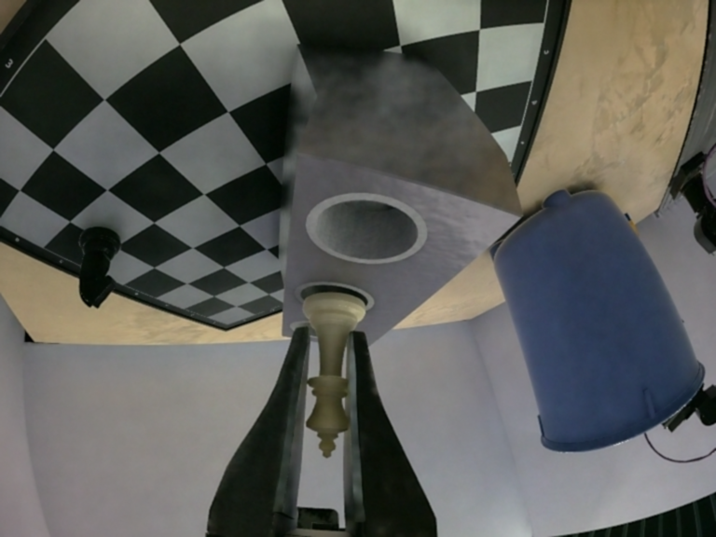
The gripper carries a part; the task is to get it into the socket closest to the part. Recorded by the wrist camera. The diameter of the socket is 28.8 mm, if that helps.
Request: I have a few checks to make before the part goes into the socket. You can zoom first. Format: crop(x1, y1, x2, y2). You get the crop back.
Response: crop(210, 250, 470, 510)
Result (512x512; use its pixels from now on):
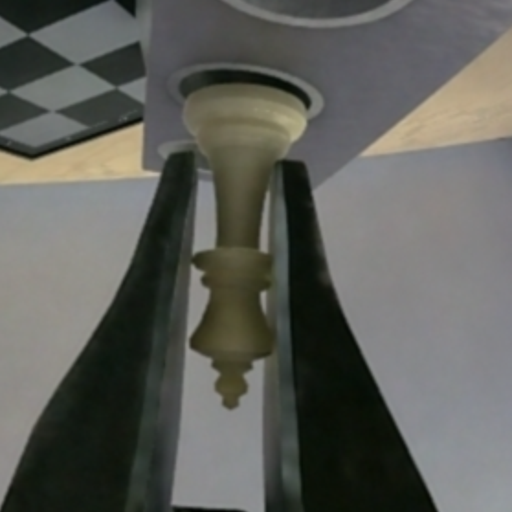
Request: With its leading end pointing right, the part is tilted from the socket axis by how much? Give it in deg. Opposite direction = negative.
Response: -4
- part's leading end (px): x=245, y=108
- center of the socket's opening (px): x=244, y=97
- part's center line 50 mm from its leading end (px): x=232, y=349
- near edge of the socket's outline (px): x=248, y=70
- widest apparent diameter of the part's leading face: 121 px
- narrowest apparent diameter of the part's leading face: 47 px
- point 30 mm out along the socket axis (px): x=226, y=235
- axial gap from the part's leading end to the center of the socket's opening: 2.6 mm
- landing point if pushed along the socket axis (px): x=246, y=97
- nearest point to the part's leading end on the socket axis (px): x=243, y=109
